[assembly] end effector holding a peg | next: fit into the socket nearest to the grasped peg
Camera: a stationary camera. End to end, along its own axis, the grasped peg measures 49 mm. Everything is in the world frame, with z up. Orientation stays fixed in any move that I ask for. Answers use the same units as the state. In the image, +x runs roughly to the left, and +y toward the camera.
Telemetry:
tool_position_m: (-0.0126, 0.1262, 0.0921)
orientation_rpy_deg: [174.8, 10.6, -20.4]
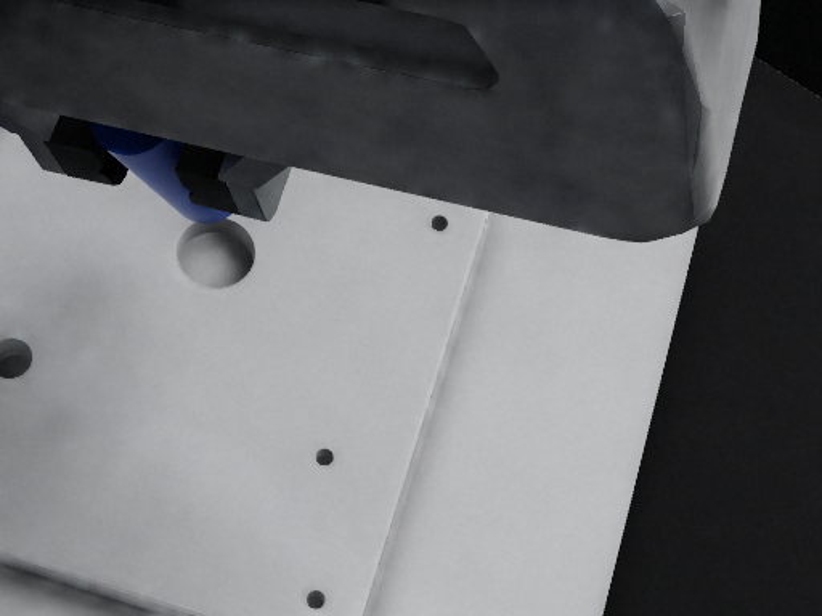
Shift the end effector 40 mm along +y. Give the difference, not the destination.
(0.0000, 0.0400, 0.0000)
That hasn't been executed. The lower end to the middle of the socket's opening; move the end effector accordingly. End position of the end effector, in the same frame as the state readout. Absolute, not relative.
(-0.0137, 0.1249, 0.0583)
